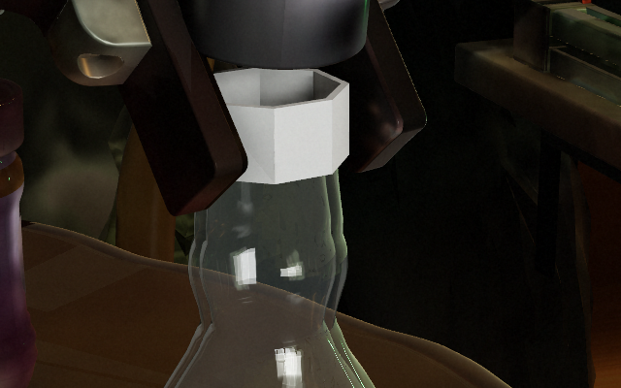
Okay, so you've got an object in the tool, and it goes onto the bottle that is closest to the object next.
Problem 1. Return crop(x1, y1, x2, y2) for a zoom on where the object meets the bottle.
crop(120, 0, 450, 330)
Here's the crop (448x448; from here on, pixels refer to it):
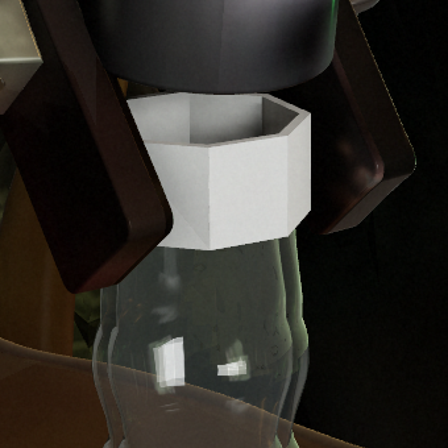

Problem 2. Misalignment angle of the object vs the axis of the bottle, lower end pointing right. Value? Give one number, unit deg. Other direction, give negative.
-4

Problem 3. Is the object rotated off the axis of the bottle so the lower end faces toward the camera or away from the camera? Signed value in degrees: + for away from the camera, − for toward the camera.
+6
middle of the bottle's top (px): [197, 116]
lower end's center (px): [202, 48]
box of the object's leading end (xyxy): [70, 4, 333, 97]
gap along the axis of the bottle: 9.4 mm
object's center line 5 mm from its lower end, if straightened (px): [202, 11]
